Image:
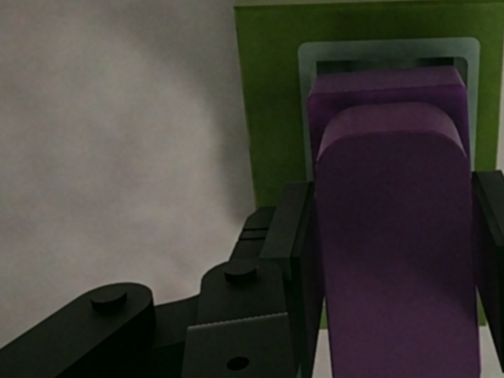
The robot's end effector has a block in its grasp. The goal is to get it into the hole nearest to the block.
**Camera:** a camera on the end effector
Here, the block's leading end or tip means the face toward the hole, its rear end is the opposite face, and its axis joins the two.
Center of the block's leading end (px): [394, 206]
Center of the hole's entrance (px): [390, 184]
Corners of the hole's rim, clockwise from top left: [309, 61], [468, 56], [459, 289], [324, 292]
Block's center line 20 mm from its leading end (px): [397, 247]
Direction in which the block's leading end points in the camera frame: [0.06, -0.19, 0.98]
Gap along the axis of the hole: 1.15 cm
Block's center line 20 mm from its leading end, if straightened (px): [400, 269]
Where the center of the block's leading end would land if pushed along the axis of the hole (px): [391, 176]
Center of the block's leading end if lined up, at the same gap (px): [392, 214]
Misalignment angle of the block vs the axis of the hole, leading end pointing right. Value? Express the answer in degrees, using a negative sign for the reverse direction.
1
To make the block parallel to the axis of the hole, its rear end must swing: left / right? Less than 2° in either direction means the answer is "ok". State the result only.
ok
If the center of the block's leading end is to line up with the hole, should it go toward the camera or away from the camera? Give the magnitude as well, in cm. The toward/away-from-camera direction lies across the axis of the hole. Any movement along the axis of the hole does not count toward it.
0.21 cm away
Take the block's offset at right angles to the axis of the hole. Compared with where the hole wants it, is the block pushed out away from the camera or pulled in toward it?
Pulled in
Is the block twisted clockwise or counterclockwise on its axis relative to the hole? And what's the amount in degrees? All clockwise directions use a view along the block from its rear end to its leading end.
3° counterclockwise
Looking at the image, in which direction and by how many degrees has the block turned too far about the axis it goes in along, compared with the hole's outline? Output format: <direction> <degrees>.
counterclockwise 3
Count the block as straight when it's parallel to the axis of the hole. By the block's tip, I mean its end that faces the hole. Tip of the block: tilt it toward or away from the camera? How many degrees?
Toward, 15°
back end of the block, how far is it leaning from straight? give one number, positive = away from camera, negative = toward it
-15°
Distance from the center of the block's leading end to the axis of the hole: 0.22 cm
